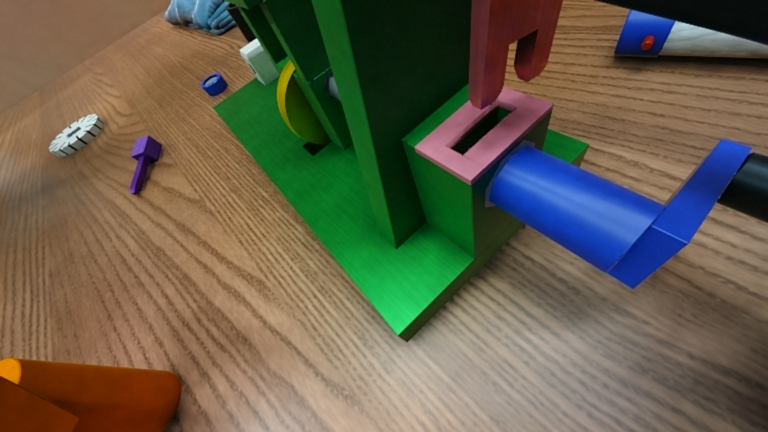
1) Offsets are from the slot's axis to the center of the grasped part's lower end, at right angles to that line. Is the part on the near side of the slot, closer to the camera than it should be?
Yes
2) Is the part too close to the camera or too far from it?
Too close
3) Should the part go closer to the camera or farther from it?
Farther
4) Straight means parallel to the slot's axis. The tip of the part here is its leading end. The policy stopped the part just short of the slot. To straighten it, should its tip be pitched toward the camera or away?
Its tip should be pitched away from the camera.
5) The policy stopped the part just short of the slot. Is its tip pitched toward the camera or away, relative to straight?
Its tip is pitched toward the camera.
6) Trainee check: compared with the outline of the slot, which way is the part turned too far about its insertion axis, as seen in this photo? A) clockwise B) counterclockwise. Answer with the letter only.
A
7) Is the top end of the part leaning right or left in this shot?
Right.
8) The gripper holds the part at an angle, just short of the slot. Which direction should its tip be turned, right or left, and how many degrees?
Right, 3.5 degrees
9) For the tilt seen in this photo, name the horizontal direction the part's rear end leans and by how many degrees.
Right, 3.5°
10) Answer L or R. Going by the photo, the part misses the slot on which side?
R
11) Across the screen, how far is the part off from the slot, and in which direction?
5.4 mm to the right
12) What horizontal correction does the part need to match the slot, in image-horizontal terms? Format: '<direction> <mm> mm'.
left 5.4 mm
